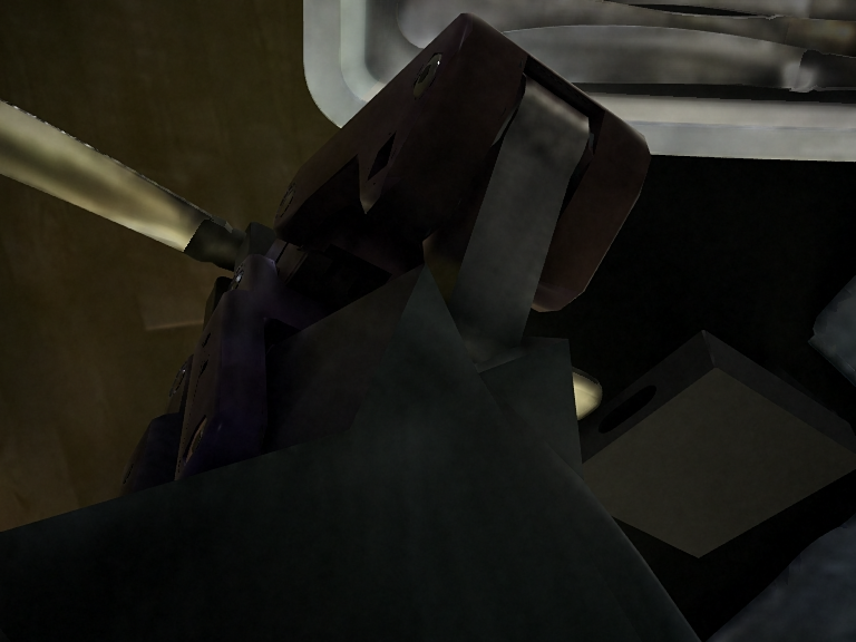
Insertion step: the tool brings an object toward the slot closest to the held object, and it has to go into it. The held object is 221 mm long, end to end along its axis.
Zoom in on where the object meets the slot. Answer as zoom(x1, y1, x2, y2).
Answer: zoom(530, 310, 690, 470)
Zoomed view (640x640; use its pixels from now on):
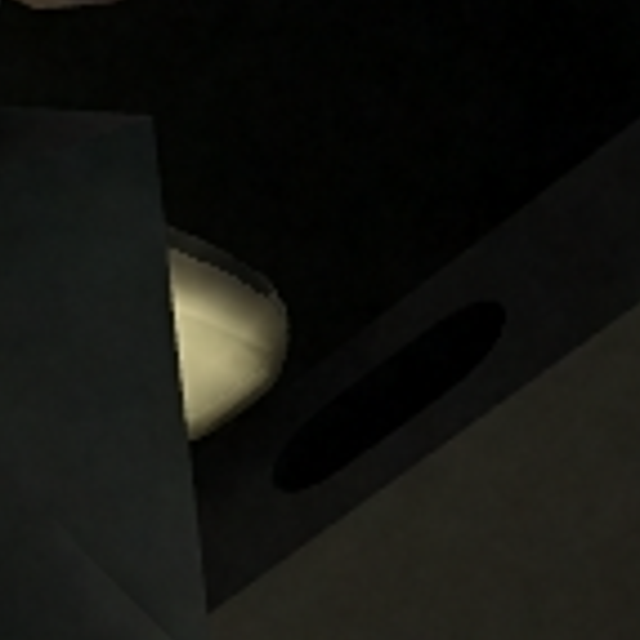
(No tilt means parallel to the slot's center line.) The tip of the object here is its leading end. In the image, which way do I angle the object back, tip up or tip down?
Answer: Tip down
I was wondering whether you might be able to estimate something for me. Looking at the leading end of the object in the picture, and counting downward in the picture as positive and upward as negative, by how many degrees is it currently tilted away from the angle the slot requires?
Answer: -3°
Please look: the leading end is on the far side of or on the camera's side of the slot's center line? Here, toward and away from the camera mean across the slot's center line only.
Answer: far side
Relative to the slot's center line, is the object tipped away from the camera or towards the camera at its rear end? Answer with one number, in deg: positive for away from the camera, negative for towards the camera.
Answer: -6
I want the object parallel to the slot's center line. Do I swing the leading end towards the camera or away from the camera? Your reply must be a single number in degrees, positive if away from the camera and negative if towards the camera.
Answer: -6
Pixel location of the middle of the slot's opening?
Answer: [385, 398]
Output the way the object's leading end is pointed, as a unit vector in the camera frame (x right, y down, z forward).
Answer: [0.81, 0.37, 0.46]
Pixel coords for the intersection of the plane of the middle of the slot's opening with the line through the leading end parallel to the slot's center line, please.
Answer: [274, 414]
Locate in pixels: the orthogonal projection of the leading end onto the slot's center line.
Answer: [355, 381]
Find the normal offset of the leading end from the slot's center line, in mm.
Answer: 11.0 mm
